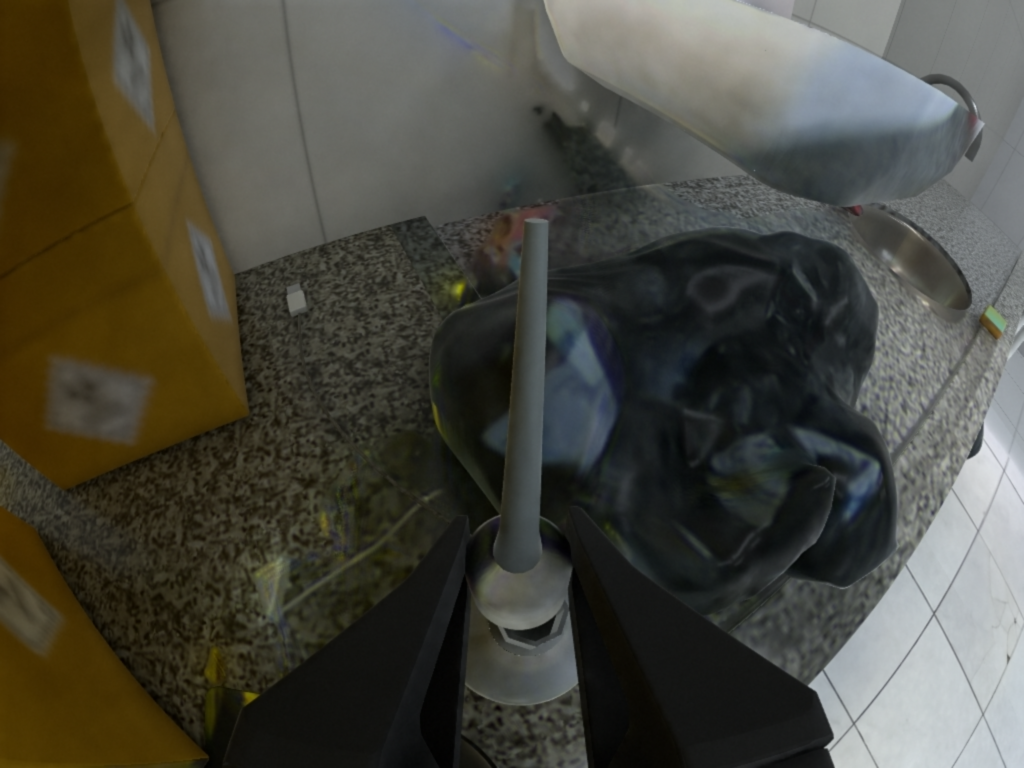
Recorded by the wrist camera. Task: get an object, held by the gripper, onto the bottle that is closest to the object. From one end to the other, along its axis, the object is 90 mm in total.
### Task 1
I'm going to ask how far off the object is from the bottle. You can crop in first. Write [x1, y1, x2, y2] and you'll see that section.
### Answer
[370, 390, 670, 690]
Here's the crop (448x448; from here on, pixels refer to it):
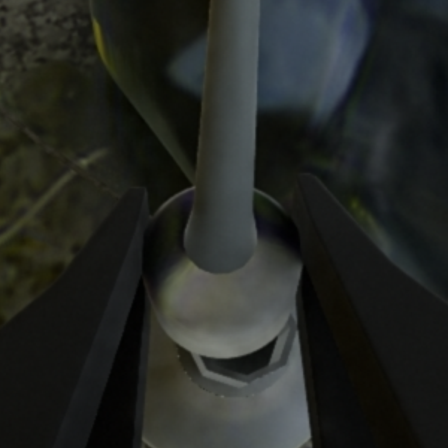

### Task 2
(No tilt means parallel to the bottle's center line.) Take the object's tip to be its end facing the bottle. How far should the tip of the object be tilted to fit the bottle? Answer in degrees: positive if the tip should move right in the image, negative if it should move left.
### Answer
-5°

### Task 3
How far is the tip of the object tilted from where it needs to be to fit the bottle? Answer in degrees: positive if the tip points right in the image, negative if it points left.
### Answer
+5°

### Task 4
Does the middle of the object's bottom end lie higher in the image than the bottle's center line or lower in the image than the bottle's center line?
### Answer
higher

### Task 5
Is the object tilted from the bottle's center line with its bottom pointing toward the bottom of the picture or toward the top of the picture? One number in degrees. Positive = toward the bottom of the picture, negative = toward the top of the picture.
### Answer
+7

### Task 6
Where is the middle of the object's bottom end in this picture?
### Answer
(222, 290)

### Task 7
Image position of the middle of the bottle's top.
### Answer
(243, 330)

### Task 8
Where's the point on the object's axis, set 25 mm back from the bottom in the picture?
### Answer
(220, 236)

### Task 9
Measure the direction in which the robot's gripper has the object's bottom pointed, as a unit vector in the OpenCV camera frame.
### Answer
[0.03, 0.69, 0.73]

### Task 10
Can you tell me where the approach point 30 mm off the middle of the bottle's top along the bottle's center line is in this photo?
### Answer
(266, 300)

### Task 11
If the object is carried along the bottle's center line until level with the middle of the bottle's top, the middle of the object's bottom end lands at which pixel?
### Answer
(219, 297)

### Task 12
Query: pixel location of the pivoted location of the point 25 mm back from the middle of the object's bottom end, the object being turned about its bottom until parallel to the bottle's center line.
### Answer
(237, 255)

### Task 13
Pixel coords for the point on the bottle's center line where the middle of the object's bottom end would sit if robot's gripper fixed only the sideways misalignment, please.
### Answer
(248, 325)
